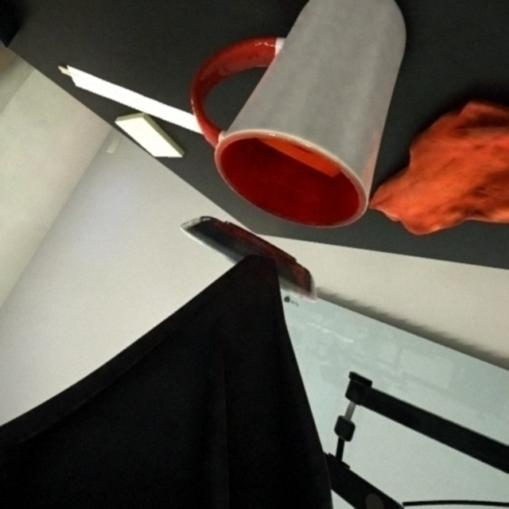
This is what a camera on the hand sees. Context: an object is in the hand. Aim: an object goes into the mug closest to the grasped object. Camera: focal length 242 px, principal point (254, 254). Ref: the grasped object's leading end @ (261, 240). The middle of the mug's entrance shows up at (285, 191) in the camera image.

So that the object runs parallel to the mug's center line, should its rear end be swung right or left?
Right

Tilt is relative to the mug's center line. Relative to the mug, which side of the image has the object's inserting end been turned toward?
Right

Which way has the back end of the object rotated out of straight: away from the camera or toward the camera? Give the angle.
Away from the camera, 12°

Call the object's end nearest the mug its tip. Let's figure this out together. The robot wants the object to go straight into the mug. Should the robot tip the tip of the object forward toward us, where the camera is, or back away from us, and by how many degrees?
Back away from us, 12 degrees.

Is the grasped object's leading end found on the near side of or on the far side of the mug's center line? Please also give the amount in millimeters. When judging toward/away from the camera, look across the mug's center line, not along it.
Far side, 4.1 mm

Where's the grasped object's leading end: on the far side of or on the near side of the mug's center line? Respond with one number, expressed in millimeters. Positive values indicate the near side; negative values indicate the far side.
-4.1

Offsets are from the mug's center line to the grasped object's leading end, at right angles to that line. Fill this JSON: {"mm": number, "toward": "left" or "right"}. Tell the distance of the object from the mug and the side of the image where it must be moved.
{"mm": 1.6, "toward": "right"}

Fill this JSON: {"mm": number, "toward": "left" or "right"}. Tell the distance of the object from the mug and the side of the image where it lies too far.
{"mm": 1.6, "toward": "left"}
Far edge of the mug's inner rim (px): (274, 215)
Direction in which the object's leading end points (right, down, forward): [0.48, -0.87, -0.02]
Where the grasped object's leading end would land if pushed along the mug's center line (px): (281, 193)
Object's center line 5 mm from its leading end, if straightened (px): (258, 248)
